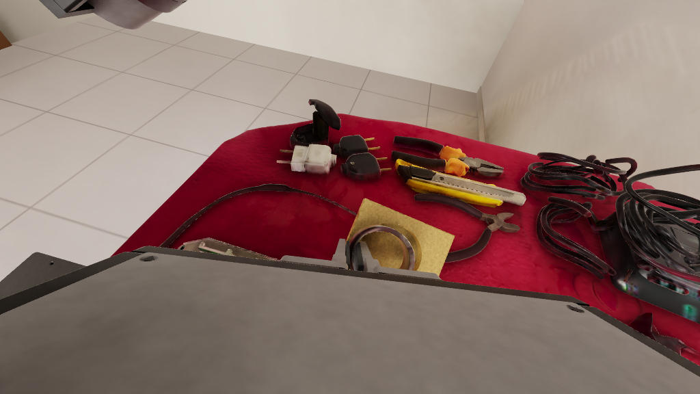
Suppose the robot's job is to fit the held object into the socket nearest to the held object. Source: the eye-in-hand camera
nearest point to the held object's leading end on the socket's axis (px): [391, 253]
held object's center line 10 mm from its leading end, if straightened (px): [379, 256]
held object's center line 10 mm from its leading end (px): [380, 256]
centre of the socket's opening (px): [390, 252]
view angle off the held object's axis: 13 degrees
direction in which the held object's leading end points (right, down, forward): [-0.03, 0.03, 1.00]

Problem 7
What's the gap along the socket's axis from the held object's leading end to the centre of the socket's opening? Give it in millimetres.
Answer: Hard to tell from nearly end-on: about 0 to 12 mm. A look from the side would settle it.
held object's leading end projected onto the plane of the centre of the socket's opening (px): [377, 253]
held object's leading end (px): [377, 254]

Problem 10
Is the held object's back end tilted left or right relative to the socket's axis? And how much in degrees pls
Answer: 0 degrees
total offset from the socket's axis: 9.8 mm
